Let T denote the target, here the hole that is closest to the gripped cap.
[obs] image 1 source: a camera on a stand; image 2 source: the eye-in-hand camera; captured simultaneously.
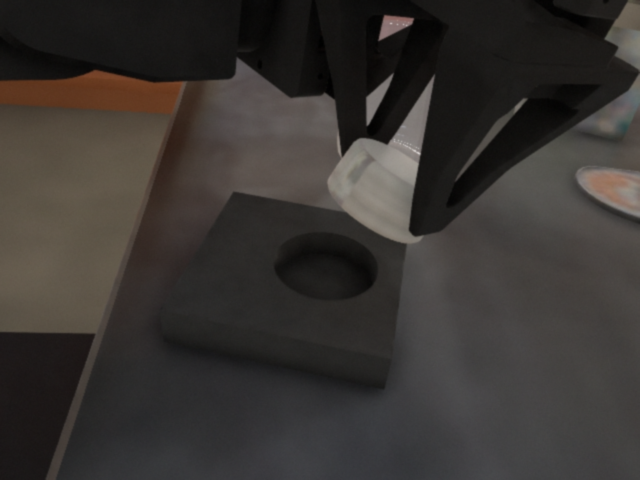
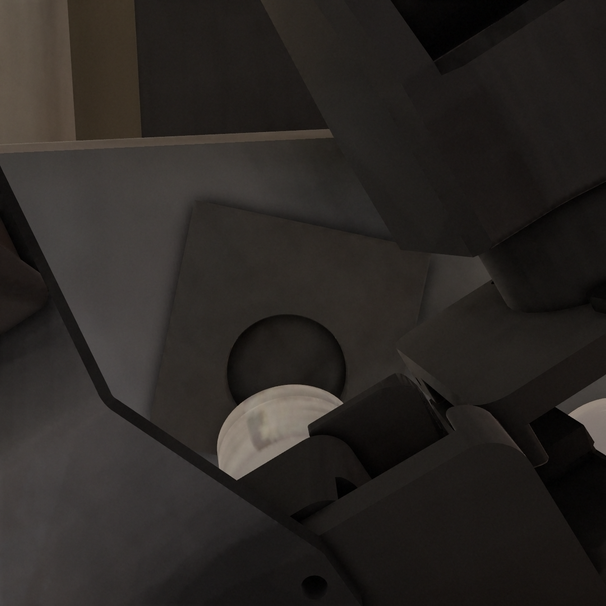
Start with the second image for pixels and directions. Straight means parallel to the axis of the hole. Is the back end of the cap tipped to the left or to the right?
right
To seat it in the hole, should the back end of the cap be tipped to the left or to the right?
left
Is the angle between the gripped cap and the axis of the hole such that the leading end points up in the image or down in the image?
up
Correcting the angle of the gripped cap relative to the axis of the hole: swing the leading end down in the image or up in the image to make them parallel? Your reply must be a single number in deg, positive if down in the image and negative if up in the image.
24
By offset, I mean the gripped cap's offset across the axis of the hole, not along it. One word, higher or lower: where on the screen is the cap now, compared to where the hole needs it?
lower
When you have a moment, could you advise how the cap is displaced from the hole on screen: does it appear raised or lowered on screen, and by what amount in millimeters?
Lowered, 15.5 mm
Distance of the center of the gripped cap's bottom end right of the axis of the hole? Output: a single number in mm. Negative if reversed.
0.0
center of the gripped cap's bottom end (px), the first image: x=373, y=210
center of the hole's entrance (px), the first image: x=326, y=263
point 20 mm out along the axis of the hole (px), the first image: x=330, y=224
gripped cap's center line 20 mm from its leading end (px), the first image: x=402, y=166
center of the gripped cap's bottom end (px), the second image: x=287, y=440
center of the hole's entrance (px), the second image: x=286, y=376
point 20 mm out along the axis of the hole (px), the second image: x=287, y=385
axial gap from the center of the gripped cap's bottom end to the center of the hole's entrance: 27.8 mm
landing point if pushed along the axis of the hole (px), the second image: x=286, y=421
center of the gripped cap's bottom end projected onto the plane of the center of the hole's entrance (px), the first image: x=363, y=266
